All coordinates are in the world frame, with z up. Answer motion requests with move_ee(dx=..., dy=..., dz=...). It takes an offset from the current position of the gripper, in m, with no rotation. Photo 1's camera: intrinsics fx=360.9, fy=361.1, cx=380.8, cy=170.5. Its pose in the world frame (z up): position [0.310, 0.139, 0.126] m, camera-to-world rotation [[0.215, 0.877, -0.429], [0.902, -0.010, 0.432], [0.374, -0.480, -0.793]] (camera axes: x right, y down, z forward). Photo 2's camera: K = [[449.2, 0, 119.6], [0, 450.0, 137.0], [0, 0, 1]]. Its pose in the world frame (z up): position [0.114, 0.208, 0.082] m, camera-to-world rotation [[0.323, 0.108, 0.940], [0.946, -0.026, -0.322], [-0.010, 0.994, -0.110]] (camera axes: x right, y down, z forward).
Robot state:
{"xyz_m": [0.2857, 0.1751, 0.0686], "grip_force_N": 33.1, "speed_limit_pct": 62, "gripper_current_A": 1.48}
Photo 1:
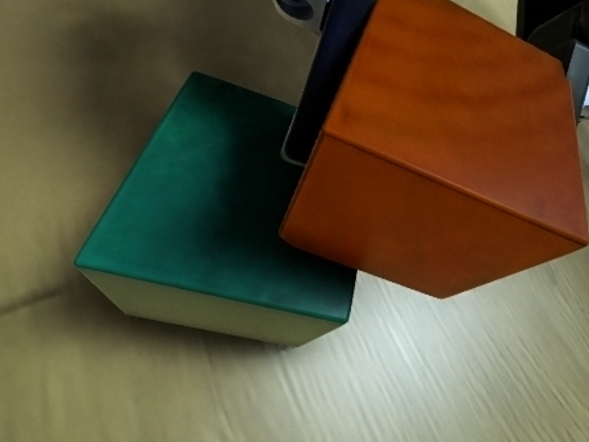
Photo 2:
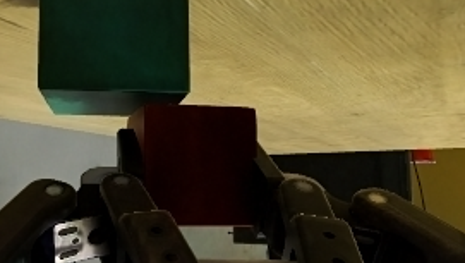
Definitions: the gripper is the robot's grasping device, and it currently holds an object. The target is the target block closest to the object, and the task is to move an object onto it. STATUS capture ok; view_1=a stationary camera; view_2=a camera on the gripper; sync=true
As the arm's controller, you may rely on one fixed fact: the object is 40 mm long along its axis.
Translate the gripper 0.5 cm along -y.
move_ee(dx=0.0000, dy=-0.0050, dz=0.0000)
